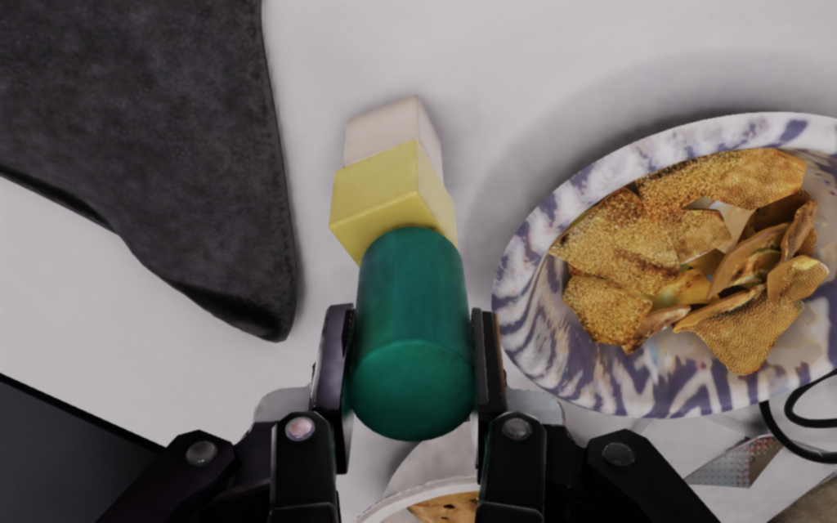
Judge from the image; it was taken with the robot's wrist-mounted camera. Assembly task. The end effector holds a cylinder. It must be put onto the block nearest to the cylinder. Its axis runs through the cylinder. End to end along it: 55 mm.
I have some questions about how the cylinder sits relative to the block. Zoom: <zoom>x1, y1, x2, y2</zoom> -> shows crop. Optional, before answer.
<zoom>190, 100, 560, 470</zoom>
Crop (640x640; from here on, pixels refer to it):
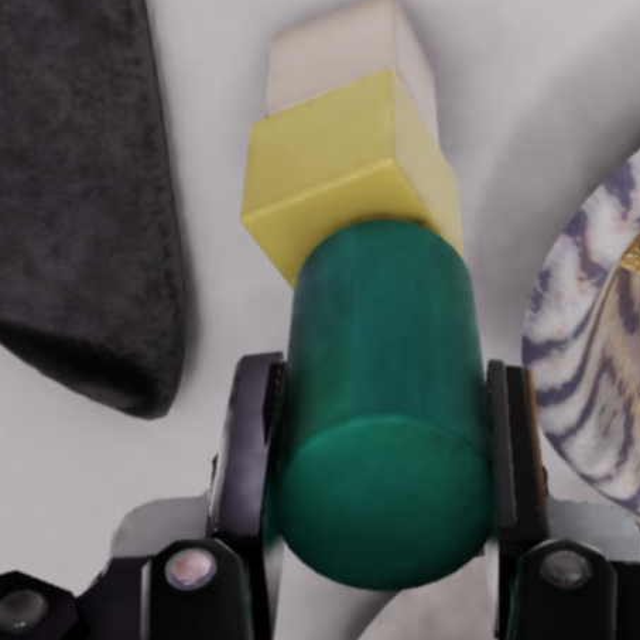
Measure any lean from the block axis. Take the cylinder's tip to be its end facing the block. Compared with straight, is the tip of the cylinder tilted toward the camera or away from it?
The tip is tilted 14° away from the camera.
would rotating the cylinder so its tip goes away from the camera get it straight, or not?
no
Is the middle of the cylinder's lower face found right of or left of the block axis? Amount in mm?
right, 5.3 mm
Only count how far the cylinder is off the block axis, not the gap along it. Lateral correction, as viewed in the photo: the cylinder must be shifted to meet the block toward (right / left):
Left
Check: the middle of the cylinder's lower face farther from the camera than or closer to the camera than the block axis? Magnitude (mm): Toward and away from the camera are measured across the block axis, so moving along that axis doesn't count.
farther, 4.3 mm
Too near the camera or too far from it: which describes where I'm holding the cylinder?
Too far from it.
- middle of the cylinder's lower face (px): (383, 297)
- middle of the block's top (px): (354, 249)
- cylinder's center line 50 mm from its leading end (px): (380, 478)
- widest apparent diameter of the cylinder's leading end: 179 px
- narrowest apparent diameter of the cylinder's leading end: 153 px
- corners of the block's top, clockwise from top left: (237, 217), (394, 158), (467, 279), (318, 329)
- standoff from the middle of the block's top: 7.2 mm
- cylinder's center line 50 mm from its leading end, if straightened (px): (377, 539)
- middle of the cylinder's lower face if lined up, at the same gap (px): (353, 277)
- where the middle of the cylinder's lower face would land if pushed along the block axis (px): (384, 268)
